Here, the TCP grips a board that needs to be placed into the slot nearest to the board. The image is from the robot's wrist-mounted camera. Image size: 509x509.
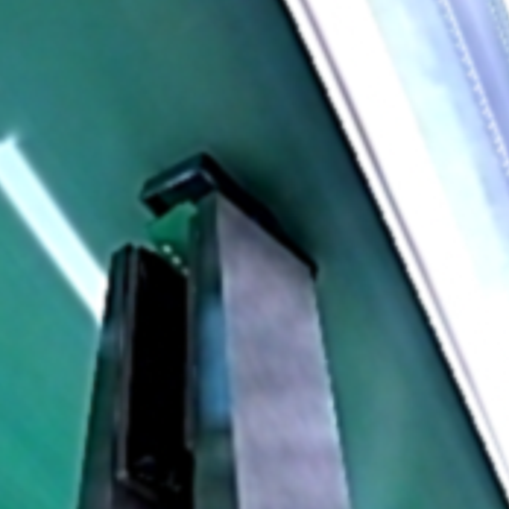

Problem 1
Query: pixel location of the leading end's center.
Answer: (219, 275)
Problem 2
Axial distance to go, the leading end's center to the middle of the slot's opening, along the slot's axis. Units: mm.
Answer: 8 mm
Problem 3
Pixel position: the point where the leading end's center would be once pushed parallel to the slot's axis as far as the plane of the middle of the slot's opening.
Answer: (229, 241)
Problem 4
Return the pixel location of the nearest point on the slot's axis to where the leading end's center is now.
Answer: (219, 276)
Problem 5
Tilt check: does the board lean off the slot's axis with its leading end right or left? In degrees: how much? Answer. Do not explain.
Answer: right, 5°
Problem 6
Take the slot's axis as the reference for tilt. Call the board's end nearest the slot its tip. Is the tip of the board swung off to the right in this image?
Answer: Yes.
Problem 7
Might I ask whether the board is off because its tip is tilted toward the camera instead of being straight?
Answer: No
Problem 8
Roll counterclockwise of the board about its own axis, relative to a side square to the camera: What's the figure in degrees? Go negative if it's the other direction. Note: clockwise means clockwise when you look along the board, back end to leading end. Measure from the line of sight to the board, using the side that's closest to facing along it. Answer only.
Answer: -32
